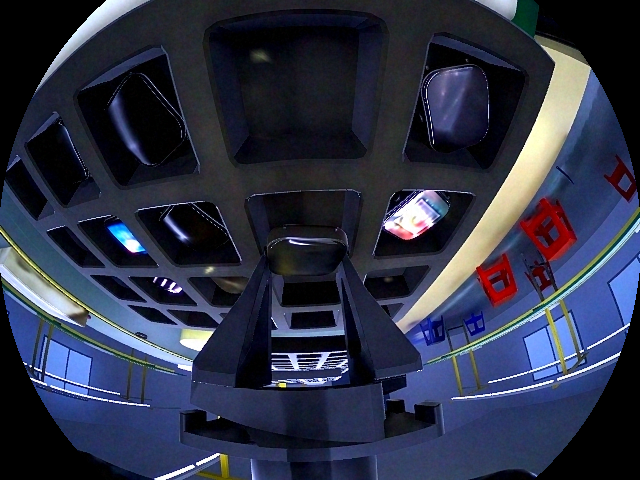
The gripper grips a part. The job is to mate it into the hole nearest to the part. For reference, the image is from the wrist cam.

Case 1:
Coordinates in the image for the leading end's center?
[304, 243]

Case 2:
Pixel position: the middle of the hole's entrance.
[305, 234]

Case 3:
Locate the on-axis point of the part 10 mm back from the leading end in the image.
[305, 259]

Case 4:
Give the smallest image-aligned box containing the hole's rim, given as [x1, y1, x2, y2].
[241, 189, 365, 265]

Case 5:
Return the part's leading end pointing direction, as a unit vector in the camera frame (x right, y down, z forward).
[-0.06, -0.88, 0.47]

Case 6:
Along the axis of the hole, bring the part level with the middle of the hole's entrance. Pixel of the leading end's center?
[304, 234]

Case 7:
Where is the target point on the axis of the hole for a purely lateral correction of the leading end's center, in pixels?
[305, 243]

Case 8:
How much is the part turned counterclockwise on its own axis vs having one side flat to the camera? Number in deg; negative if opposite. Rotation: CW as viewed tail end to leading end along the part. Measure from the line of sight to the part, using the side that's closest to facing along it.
-8

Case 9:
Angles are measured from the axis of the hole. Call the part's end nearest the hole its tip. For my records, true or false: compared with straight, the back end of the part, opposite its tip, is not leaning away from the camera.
False

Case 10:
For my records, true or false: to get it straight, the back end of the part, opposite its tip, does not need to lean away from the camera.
True

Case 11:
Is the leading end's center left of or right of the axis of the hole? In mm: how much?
left, 0.9 mm

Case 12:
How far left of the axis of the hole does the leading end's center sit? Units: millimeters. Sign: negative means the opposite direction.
0.9
